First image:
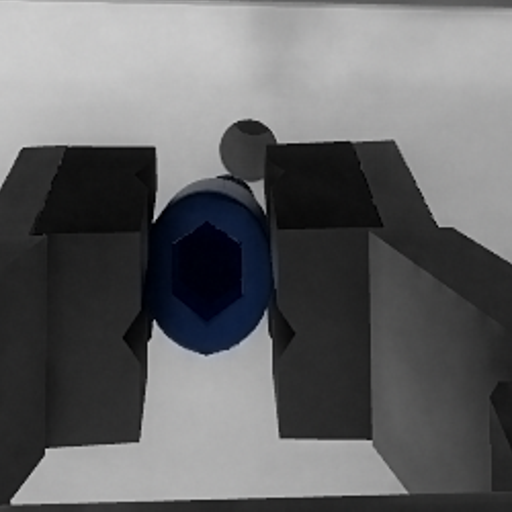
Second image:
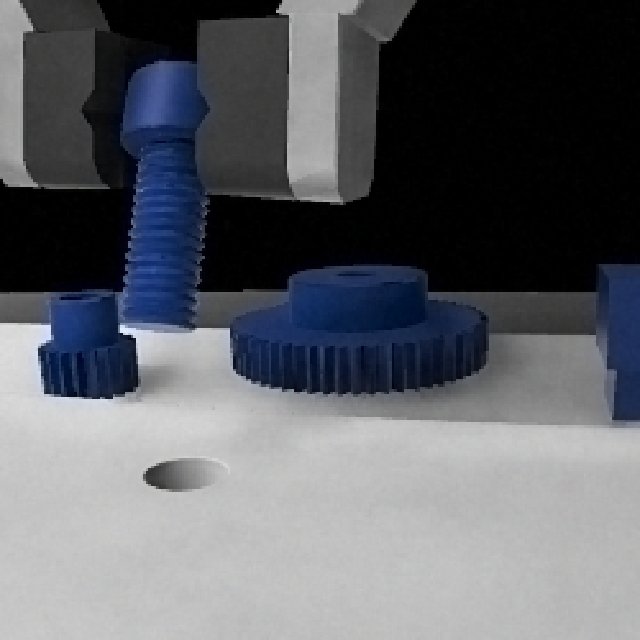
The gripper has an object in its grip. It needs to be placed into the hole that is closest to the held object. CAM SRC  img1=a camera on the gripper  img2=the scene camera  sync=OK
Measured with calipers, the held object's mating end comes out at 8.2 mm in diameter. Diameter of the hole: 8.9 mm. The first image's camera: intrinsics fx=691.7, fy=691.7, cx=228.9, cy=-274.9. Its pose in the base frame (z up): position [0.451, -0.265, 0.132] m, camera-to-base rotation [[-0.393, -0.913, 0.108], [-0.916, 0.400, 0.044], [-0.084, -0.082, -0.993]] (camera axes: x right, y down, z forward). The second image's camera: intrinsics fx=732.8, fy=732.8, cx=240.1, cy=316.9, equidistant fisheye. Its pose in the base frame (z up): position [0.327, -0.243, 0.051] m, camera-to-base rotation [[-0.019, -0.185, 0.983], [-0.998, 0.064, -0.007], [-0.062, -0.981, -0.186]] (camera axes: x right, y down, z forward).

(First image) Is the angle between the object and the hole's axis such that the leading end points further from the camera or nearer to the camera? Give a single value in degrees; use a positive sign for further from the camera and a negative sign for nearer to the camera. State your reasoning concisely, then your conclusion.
If it were straight, the object would be seen about 31° from end-on
It's seen about 10° from end-on
Its back end leans 31 - 10 = 21° nearer to the camera, so its leading end points further from the camera
=> 21

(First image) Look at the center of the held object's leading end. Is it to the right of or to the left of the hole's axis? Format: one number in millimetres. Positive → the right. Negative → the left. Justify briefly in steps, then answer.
Leading end at (226, 210), hole at (249, 150)
Gap along the axis ≈ 16.0 mm
Pushed straight in, it lands at (235, 147)
Its miss has a component of 13.7 px to the left
Scale that way ≈ 6.48 px/mm
Offset = 13.7 / 6.48 = 2.1 mm
=> -2.1

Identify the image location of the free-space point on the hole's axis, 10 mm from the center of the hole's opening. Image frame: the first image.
(245, 188)

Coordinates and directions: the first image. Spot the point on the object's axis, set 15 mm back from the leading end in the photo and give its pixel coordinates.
(217, 237)

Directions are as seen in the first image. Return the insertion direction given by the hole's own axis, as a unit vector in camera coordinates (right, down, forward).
[0.08, 0.08, 0.99]

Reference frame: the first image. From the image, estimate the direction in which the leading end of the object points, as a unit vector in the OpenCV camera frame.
[0.07, 0.43, 0.90]

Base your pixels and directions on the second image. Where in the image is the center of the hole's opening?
(185, 472)

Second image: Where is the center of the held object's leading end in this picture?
(157, 328)

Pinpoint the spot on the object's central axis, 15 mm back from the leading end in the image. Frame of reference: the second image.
(172, 192)

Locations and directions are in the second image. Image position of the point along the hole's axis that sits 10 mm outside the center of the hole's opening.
(178, 384)

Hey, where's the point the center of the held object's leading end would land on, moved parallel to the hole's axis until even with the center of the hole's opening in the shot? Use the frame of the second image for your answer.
(170, 469)
